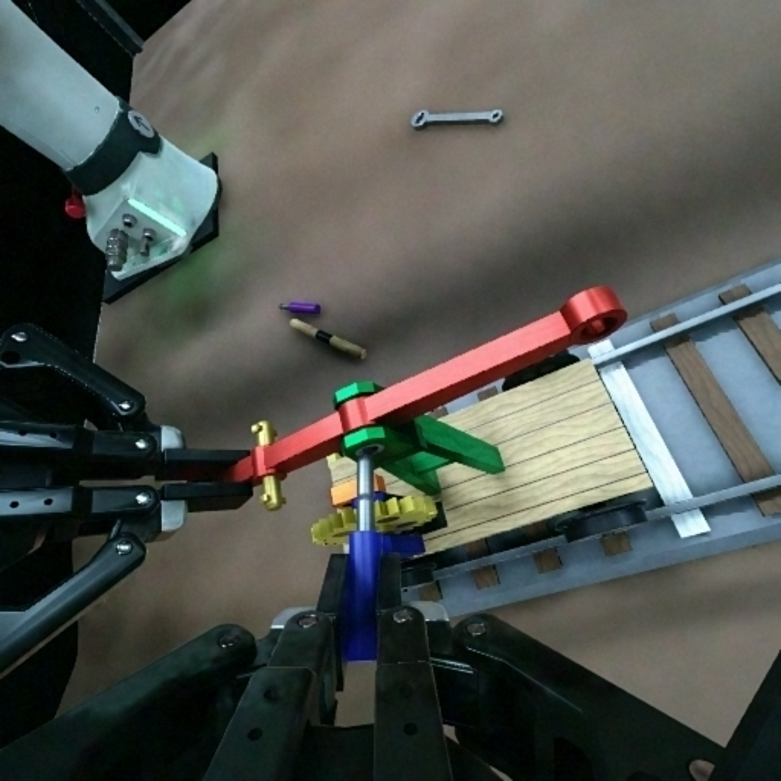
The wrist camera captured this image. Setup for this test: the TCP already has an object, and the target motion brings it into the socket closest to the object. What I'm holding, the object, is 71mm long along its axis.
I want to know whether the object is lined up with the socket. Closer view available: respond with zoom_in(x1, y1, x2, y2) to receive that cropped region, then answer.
zoom_in(320, 390, 480, 550)
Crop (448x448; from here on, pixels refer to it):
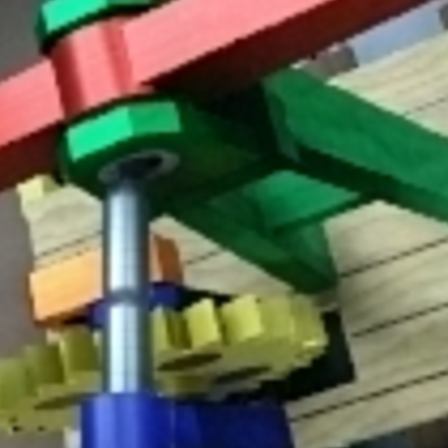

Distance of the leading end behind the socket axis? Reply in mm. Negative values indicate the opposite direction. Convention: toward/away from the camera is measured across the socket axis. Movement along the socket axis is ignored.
+2

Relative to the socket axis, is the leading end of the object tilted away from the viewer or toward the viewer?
away

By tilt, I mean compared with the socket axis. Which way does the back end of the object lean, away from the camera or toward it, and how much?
Toward the camera, 5.2 degrees.

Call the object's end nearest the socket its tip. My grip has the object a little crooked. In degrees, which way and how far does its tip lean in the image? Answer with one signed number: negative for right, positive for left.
-10.5°

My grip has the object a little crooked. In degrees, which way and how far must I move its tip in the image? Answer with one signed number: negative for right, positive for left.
10.5°

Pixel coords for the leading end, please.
(125, 183)

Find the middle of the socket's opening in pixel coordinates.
(138, 166)

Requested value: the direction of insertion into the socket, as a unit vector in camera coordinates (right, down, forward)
[-0.22, -0.87, 0.45]

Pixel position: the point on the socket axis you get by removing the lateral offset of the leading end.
(140, 176)

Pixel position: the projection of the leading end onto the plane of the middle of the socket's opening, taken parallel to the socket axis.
(123, 174)

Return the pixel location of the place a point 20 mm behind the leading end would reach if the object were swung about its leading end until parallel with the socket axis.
(154, 318)
